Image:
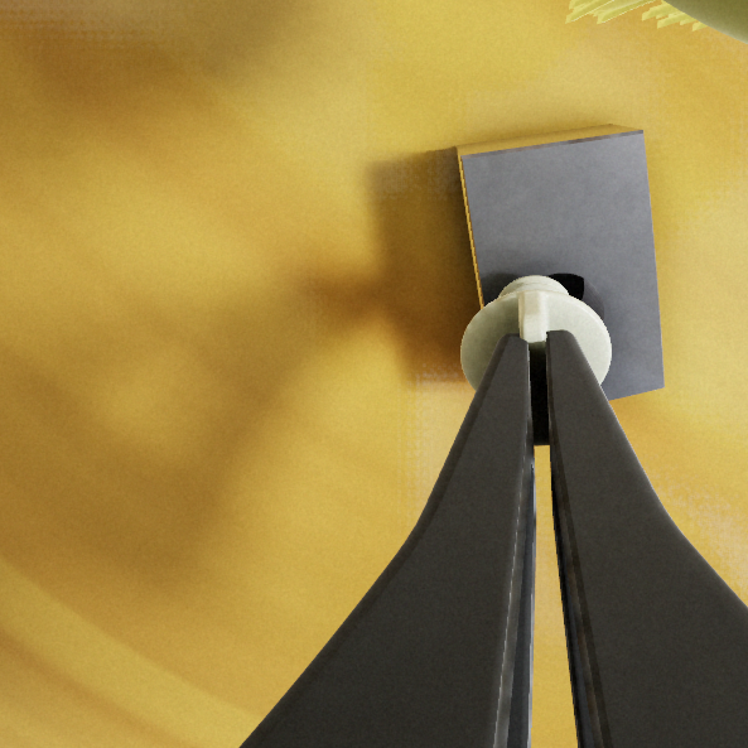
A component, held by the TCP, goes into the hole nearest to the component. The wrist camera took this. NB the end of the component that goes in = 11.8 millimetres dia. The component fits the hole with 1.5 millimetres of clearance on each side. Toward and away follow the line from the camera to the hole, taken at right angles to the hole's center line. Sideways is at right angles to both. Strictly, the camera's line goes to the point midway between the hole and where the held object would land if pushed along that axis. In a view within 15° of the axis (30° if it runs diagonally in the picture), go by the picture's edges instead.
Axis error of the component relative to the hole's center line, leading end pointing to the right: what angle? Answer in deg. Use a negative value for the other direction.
10
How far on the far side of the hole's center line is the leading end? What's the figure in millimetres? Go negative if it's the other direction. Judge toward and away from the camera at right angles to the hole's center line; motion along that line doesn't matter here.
-5.0
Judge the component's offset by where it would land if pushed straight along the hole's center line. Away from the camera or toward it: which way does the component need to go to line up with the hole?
away
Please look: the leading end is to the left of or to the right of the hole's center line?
Left
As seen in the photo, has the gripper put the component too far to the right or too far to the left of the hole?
It has put it too far to the left.
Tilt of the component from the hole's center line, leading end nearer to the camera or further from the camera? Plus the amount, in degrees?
5° nearer
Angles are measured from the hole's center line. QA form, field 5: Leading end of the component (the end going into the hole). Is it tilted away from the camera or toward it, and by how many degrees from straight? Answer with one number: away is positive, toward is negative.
-5°
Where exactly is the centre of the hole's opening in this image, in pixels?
(560, 316)
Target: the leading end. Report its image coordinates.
(534, 304)
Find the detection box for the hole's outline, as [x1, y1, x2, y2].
[515, 273, 603, 357]
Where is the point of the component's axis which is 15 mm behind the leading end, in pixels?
(537, 356)
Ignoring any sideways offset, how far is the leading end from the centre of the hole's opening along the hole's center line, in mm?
2.8 mm
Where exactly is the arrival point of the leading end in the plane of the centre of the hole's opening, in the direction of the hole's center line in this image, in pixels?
(531, 298)
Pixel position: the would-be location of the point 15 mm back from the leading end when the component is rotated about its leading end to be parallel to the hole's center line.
(552, 341)
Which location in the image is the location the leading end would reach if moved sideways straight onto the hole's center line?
(563, 322)
